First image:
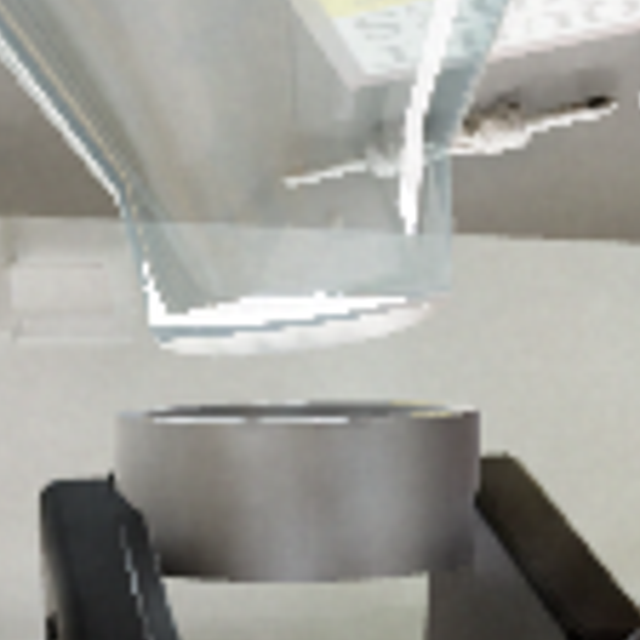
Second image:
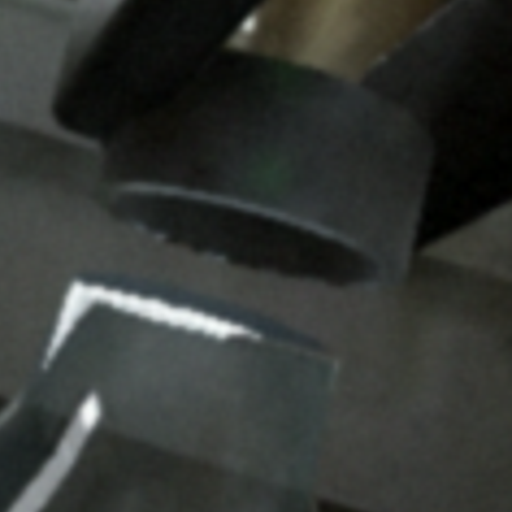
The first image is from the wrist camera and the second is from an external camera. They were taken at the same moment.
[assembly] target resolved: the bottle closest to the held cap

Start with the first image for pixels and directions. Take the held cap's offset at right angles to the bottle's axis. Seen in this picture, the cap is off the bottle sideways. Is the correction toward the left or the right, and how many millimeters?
Toward the right, 2 mm
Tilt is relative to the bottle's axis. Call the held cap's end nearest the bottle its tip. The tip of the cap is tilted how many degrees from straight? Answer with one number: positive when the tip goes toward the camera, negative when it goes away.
+13.9°
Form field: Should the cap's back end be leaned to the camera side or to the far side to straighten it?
The back end should be leaned 13.9° to the camera side.
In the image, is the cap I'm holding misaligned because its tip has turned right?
Yes
